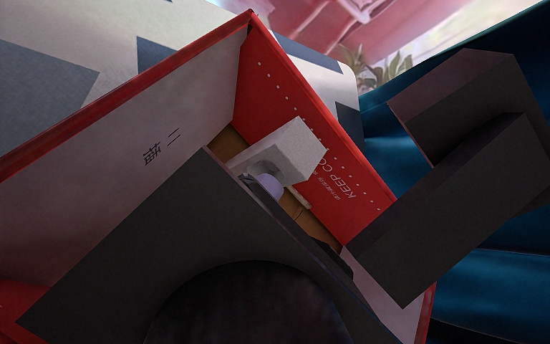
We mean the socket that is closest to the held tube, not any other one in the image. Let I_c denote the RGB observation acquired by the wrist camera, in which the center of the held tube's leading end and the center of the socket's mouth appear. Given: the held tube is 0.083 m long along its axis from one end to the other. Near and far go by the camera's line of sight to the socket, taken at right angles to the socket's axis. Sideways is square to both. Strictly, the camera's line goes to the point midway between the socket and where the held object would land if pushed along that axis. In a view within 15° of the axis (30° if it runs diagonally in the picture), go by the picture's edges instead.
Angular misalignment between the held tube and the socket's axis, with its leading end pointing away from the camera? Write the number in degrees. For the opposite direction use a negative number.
5
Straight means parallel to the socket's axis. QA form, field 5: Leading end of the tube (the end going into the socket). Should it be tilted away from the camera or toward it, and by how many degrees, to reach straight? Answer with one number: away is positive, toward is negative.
-5°
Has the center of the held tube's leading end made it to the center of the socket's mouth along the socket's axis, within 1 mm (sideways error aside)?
No
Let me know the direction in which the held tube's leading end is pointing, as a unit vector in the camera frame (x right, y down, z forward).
[0.46, -0.66, 0.60]
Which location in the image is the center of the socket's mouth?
(264, 173)
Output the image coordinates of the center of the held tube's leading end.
(263, 187)
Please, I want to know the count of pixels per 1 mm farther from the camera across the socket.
0.7
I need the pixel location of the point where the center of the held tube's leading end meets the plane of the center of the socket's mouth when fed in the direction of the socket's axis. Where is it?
(271, 177)
